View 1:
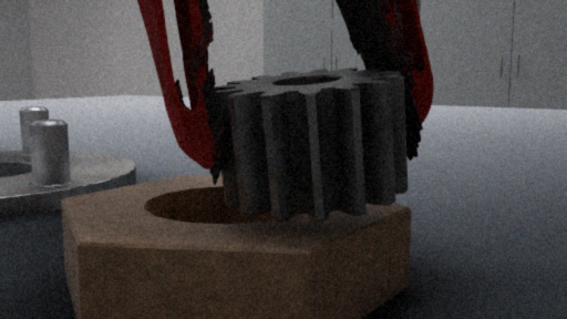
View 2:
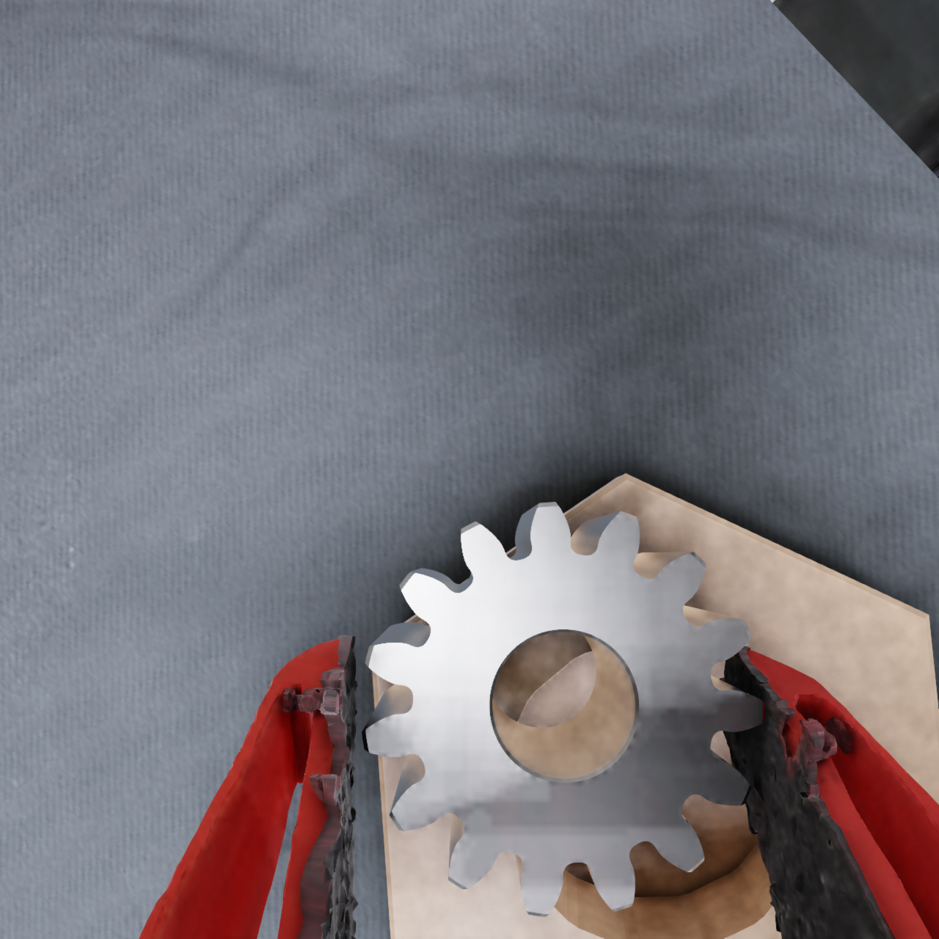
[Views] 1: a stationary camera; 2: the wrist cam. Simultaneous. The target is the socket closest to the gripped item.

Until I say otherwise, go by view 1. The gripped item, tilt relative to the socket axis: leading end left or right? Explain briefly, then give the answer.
Leading end at [315, 190]
20 mm back along its center line: [308, 105]
If it were straight, that would be at [316, 103]
The difference has a component of 8.0 px left
At about 4.42 px/mm, that's 8.0 / 4.42 = 1.8 mm
Its rear end leans asin(1.8 / 20) = 5° that way, so its leading end points right
Answer: Right
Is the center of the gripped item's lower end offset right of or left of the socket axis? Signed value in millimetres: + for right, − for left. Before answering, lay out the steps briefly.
Leading end at [315, 190], socket at [230, 202]
Gap along the axis ≈ 5.5 mm
Pushed straight in, it lands at [314, 213]
Its miss has a component of 83.9 px right
Scale that way ≈ 4.11 px/mm
Offset = 83.9 / 4.11 = 20.4 mm
Answer: 20.4
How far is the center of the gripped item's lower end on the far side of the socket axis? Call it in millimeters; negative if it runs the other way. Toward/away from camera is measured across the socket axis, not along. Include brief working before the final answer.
View 1: leading end at [315, 190], socket at [230, 202]
View 2: leading end at [540, 670], socket at [653, 794]
Let g be the gap along the axis, d the offset away from view 1's camera, and s the offset to the right in view 1
s ≈ 20.4 mm
In view 1 it looks 2.5 mm out along the axis: 0.98 g + 0.22 d - 0.01 s = 2.5
In view 2 it looks -18.6 mm out along the axis: 0.34 g + 0.76 d - 0.55 s = -18.6
Solving: g = 5.5 mm, d = -12.2 mm
Answer: -12.2
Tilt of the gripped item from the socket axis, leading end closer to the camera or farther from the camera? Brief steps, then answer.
If it were straight, the gripped item would be seen about 79° from end-on
It's seen about 73° from end-on
Its rear end leans 79 - 73 = 6° closer to the camera, so its leading end points farther from the camera
Answer: Farther
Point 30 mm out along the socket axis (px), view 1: [229, 82]
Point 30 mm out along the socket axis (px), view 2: [688, 899]
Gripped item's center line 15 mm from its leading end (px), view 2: [552, 688]
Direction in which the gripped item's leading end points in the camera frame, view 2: [-0.01, 0.11, 0.99]
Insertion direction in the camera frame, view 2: [0.11, 0.04, 0.99]
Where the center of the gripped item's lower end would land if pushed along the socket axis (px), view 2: [541, 662]
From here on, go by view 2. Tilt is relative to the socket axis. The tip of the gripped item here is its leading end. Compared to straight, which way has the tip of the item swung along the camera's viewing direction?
Away from the camera
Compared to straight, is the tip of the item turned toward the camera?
No
